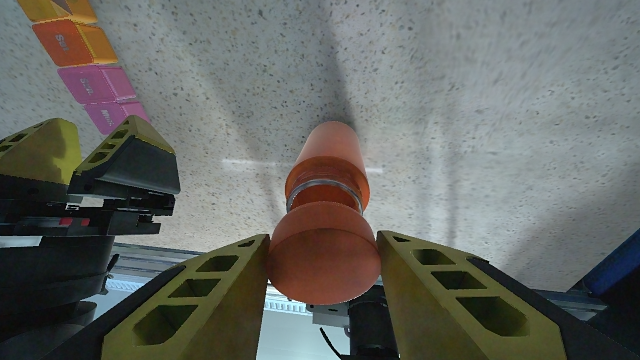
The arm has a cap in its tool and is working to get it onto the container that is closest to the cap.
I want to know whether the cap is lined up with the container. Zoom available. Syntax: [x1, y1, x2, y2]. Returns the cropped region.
[250, 160, 390, 300]
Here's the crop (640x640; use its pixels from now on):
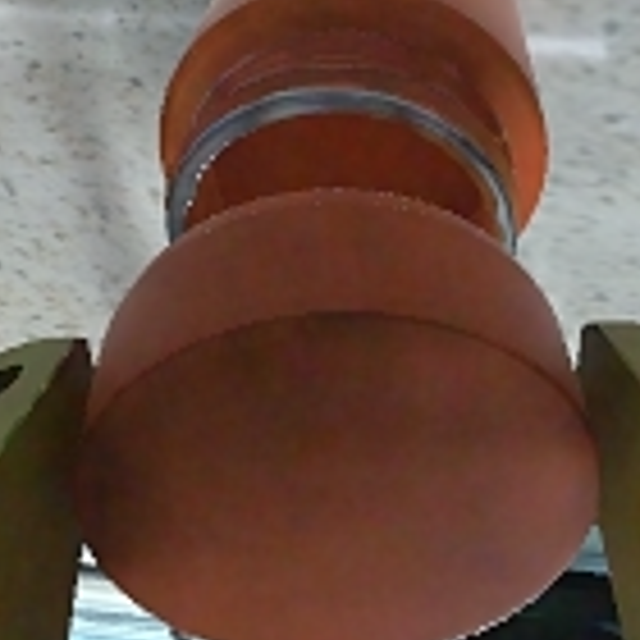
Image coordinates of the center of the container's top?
(337,246)
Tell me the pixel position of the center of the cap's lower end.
(332,370)
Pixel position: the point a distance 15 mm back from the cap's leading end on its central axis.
(337,484)
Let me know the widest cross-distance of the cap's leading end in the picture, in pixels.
442 px
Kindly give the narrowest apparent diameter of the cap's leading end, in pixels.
324 px
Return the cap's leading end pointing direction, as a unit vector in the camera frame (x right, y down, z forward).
[-0.02, -0.47, 0.88]
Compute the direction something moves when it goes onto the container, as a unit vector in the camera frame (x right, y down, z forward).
[0.11, -0.49, 0.86]
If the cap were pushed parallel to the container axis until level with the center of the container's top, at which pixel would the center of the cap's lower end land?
(339,312)
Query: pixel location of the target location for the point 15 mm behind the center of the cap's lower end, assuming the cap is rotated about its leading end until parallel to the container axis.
(317,486)
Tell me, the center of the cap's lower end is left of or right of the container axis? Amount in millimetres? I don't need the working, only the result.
right, 1 mm
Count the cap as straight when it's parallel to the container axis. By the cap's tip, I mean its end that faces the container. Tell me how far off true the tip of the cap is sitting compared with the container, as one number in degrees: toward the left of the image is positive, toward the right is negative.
7°
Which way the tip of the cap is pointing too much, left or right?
It points too much to the left.
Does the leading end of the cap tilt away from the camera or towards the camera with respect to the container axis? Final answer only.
away
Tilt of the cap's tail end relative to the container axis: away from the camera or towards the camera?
towards
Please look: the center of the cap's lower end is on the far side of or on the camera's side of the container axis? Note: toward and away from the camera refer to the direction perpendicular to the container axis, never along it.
far side
